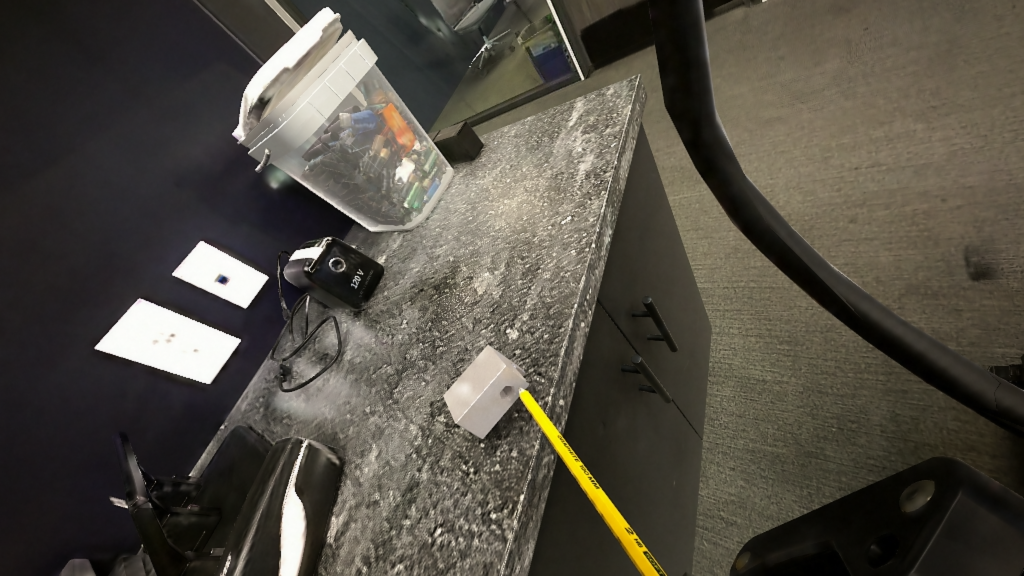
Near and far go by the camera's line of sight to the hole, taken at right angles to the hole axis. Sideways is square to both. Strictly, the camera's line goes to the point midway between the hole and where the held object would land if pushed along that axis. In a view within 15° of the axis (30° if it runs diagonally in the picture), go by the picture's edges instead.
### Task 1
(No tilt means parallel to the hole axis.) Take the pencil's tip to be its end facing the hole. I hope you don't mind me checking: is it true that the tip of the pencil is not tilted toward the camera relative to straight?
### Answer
Yes

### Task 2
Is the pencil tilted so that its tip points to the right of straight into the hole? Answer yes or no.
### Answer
yes

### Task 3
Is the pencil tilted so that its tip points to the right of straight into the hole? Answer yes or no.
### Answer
yes

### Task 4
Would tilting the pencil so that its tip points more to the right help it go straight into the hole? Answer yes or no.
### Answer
no

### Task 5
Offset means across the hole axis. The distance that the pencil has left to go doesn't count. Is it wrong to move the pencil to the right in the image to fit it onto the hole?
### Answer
Yes

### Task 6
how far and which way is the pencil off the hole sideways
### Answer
8.8 mm right
